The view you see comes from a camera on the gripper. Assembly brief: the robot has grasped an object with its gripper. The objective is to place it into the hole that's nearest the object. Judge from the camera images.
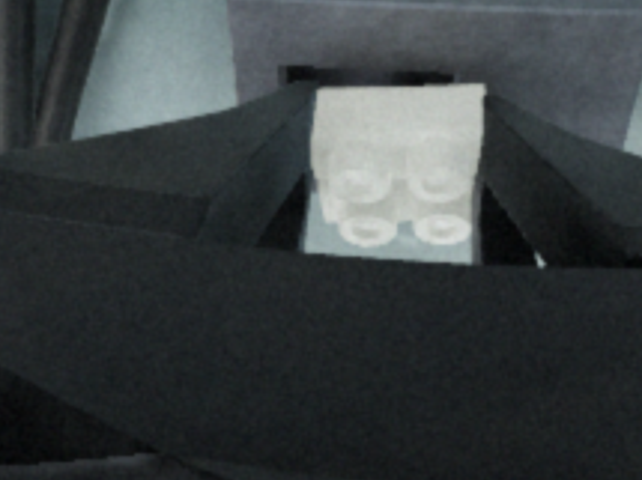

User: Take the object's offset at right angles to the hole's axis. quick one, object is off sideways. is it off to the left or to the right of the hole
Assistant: to the right
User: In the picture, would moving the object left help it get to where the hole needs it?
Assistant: Yes
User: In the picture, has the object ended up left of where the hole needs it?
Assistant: No
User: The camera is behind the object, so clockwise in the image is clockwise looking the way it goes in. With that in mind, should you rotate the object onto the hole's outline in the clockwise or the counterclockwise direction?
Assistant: Rotate it in the clockwise direction.
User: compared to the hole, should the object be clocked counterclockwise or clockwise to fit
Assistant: clockwise
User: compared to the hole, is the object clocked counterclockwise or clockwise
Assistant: counterclockwise
